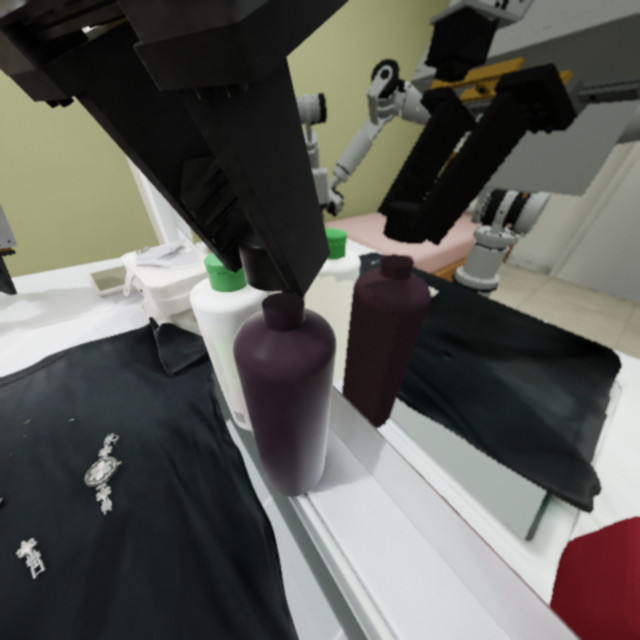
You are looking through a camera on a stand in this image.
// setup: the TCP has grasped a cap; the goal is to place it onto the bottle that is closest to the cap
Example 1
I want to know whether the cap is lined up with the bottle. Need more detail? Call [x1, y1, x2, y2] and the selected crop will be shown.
[220, 230, 330, 340]
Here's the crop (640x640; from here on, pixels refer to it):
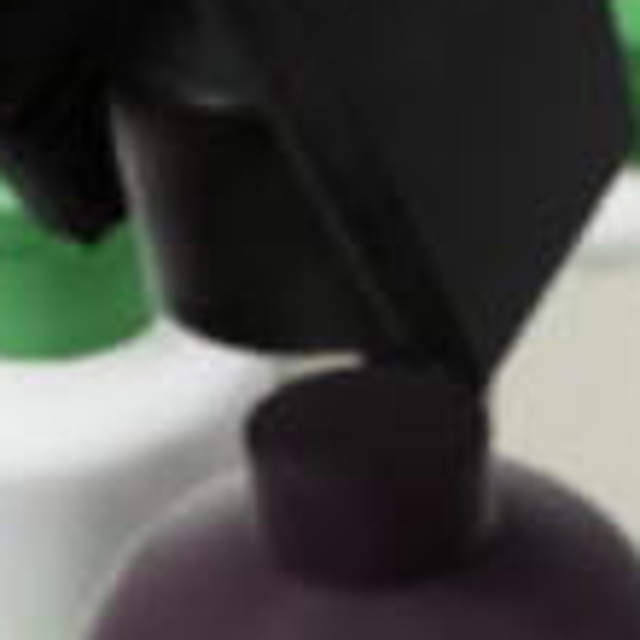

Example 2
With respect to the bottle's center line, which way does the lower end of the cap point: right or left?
right

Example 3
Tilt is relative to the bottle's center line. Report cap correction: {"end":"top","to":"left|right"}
{"end":"top","to":"right"}
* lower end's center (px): (332, 263)
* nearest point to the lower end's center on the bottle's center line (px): (355, 260)
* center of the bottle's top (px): (368, 424)
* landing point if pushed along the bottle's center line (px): (347, 427)
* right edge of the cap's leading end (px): (507, 247)

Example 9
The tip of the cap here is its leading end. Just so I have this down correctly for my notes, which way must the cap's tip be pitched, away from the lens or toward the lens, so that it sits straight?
Toward

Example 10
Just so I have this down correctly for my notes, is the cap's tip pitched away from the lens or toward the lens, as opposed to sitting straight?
Away
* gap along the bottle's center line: 18.9 mm
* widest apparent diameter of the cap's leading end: 359 px
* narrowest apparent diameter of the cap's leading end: 175 px

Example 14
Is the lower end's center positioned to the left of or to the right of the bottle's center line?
left

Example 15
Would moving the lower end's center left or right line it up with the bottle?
right
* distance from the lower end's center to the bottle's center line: 2.3 mm
